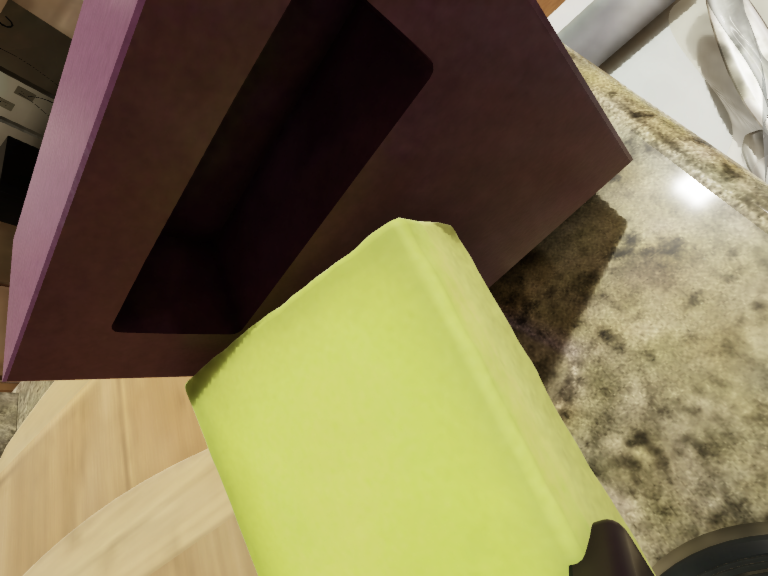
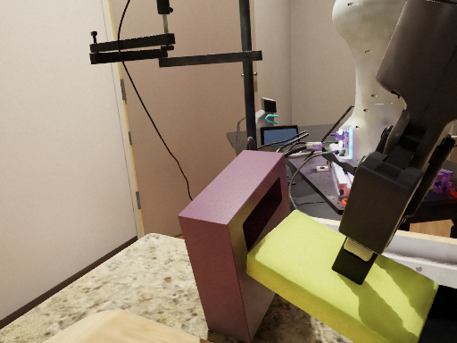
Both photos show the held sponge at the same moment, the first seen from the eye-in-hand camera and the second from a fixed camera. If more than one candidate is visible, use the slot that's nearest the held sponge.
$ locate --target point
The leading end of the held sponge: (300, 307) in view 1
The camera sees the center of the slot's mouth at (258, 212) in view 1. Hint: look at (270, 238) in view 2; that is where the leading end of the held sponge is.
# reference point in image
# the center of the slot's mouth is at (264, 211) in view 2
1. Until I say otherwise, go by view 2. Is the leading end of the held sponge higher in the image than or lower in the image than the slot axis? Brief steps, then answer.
Leading end at (270, 238), slot at (264, 211)
Gap along the axis ≈ 9.0 mm
Pushed straight in, it lands at (259, 236)
Its miss has a component of 25.7 px toward the bottom of the picture
Scale that way ≈ 1.26 px/mm
Offset = 25.7 / 1.26 = 20.4 mm
=> lower

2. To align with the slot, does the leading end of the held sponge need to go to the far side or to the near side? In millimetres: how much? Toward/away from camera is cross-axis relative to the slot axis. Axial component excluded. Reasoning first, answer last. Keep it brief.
View 2: leading end at (270, 238), slot at (264, 211)
View 1: leading end at (300, 307), slot at (258, 212)
Let g be the gap along the axis, d the offset away from view 2's camera, and s the offset downward in view 2
s ≈ 20.4 mm
In view 2 it looks 7.5 mm out along the axis: 0.92 g + 0.38 d - 0.01 s = 7.5
In view 1 it looks 0.9 mm across the axis (right is positive): 0.99 d + 0.11 s = 0.9
Solving: g = 8.9 mm, d = -1.4 mm
=> far side, 1.4 mm

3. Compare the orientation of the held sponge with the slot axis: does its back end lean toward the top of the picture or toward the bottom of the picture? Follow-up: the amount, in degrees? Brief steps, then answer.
Leading end at (270, 238)
50 mm back along its center line: (328, 272)
If it were straight, that would be at (334, 250)
The difference has a component of 22.6 px toward the bottom of the picture
At about 1.41 px/mm, that's 22.6 / 1.41 = 16.0 mm
Its back end leans asin(16.0 / 50) = 19° that way, so its leading end points toward the top of the picture
=> down, 19°

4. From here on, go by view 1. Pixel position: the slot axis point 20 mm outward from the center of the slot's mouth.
(291, 296)

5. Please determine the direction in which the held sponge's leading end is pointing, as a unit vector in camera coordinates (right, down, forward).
[-0.45, -0.87, 0.21]

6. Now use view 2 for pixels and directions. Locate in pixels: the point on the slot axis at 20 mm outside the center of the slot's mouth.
(288, 214)

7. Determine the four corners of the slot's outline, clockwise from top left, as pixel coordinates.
(279, 174), (282, 200), (247, 253), (242, 224)

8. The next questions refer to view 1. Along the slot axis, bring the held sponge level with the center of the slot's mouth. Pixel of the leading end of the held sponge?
(288, 276)

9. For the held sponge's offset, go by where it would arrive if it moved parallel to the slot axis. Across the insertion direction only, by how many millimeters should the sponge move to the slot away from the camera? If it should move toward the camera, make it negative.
-20.5 mm

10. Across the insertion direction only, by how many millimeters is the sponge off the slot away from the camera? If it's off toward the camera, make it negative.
+20.5 mm
